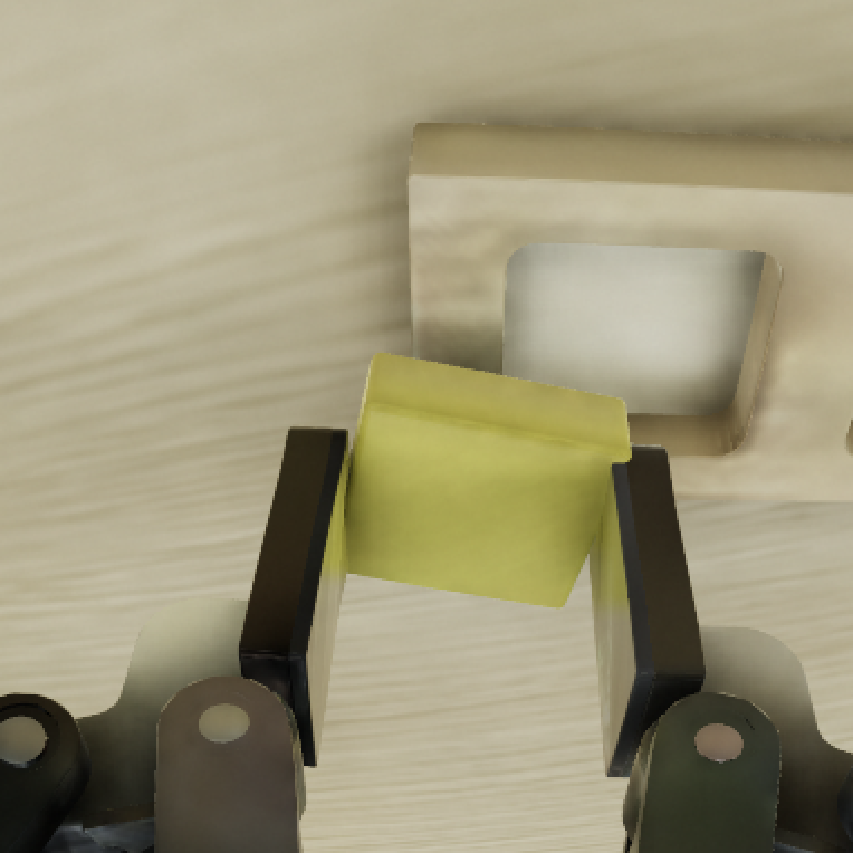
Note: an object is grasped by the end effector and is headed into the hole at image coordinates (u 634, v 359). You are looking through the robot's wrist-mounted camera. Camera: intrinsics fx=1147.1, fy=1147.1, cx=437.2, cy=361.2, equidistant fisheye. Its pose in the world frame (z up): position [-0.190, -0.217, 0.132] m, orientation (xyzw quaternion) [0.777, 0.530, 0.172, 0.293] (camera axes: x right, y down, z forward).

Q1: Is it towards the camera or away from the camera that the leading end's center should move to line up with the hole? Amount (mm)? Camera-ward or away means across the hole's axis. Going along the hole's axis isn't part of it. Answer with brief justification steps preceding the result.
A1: Leading end at (475, 457), hole at (634, 359)
Gap along the axis ≈ 11.7 mm
Pushed straight in, it lands at (476, 397)
Its miss has a component of 29.5 px away from the camera
Scale that way ≈ 5.65 px/mm
Offset = 29.5 / 5.65 = 5.2 mm
=> 5.2 mm towards

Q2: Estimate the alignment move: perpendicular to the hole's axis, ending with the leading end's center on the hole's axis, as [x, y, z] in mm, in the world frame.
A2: [1.0, 22.2, 0.0]

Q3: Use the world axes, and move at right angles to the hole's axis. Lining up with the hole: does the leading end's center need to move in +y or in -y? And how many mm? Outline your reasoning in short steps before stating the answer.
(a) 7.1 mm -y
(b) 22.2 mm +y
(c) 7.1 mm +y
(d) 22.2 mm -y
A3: Move right ≈ 21.6 mm, along [0.28, 0.96, 0.00]
Move away from the camera ≈ -5.2 mm, along [0.96, -0.28, 0.00]
y: 21.6 × 0.96 + -5.2 × -0.28 = 22.2 mm
=> b

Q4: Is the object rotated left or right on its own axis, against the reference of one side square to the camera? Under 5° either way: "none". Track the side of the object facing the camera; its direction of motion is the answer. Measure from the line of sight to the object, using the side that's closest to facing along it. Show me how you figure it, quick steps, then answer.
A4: Across its leading end, its midline runs from (354, 435) to (592, 479)
Square to the camera, that would run from (352, 453) to (597, 461)
So it's rolled about 12° right
=> Right

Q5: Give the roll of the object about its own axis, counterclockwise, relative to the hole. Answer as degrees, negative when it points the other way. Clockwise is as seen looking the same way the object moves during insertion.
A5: -12

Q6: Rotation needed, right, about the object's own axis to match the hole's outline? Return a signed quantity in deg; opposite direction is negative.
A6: -12

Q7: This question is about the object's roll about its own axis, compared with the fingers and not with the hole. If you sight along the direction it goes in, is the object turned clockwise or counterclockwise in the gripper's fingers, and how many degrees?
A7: Clockwise, 10 degrees

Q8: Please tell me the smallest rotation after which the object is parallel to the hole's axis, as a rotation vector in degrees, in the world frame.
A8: [0, 1, 0]

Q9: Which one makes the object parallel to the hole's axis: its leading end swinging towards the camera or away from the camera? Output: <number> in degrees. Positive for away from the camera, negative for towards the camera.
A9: -1

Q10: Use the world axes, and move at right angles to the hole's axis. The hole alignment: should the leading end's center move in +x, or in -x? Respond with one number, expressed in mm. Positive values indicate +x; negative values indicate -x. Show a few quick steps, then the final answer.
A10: Move right ≈ 21.6 mm, along [0.28, 0.96, 0.00]
Move away from the camera ≈ -5.2 mm, along [0.96, -0.28, 0.00]
x: 21.6 × 0.28 + -5.2 × 0.96 = 1.1 mm
=> 1.1
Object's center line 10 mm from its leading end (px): (473, 513)
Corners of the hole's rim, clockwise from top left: (507, 241), (788, 252), (740, 459), (496, 453)
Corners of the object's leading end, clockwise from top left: (373, 346), (627, 395), (561, 552), (337, 513)
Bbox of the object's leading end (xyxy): [337, 346, 627, 552]
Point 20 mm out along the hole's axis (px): (649, 465)
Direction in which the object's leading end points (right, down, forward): [0.05, -0.62, 0.78]
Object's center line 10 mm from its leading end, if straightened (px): (473, 514)
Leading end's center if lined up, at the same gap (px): (643, 419)
